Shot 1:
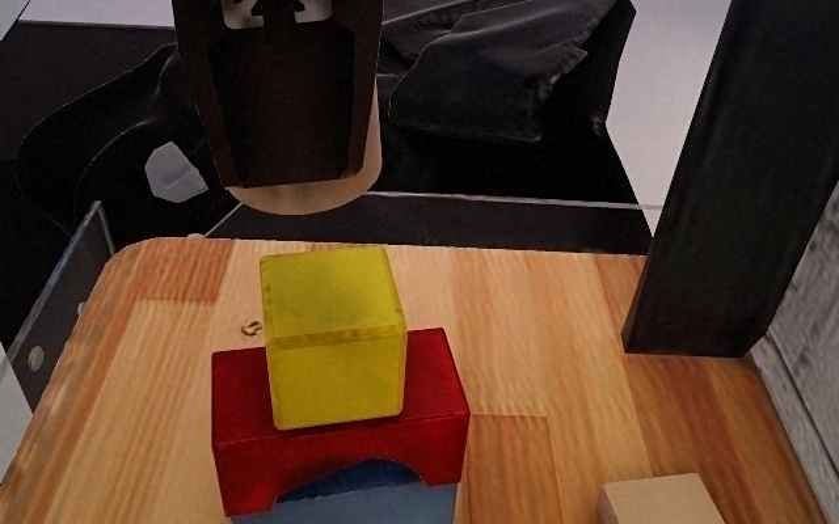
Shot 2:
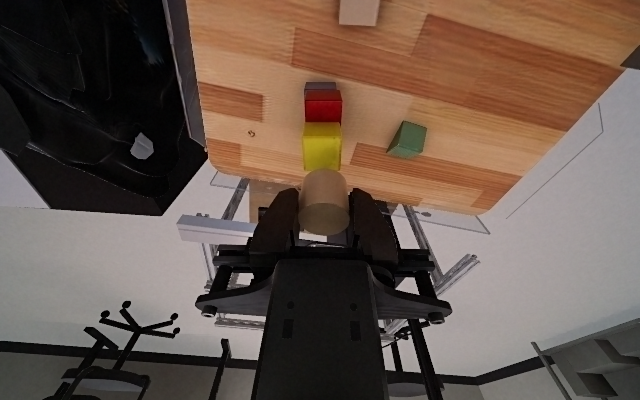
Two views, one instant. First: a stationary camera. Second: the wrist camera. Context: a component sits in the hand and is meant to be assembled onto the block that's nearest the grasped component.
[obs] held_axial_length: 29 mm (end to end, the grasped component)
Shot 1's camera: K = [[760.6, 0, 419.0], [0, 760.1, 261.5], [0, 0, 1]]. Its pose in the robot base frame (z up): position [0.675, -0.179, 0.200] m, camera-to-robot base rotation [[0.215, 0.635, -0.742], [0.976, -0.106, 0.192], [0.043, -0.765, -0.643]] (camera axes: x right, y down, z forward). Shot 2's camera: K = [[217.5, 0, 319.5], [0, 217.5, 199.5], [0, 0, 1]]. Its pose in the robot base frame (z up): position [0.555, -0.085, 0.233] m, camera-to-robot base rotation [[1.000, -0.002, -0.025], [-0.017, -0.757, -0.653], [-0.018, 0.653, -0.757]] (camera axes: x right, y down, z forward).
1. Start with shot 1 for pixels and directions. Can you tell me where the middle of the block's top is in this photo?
(330, 287)
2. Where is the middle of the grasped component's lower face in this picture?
(304, 169)
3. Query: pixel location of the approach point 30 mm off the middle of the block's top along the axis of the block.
(325, 171)
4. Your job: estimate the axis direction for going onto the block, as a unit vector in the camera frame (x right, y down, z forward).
[-0.04, 0.76, 0.64]
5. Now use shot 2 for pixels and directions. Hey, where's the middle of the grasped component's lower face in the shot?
(324, 186)
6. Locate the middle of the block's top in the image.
(321, 155)
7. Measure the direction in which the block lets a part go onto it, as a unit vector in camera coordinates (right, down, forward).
[0.02, -0.65, 0.76]
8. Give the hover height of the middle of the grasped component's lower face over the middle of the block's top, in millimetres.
32 mm
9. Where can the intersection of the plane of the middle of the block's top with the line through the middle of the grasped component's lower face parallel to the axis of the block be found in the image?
(324, 160)
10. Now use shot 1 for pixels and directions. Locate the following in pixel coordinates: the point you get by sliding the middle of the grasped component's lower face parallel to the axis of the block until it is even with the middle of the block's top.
(312, 296)
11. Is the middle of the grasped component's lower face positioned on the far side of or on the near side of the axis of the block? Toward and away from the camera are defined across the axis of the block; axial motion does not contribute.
Near side
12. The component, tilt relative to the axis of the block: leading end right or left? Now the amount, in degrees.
Right, 4°
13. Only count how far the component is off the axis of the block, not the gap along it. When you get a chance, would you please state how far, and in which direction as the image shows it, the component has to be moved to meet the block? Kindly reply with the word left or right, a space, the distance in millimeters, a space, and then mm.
right 4 mm
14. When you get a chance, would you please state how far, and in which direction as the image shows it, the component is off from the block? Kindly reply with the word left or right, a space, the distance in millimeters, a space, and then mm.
left 4 mm
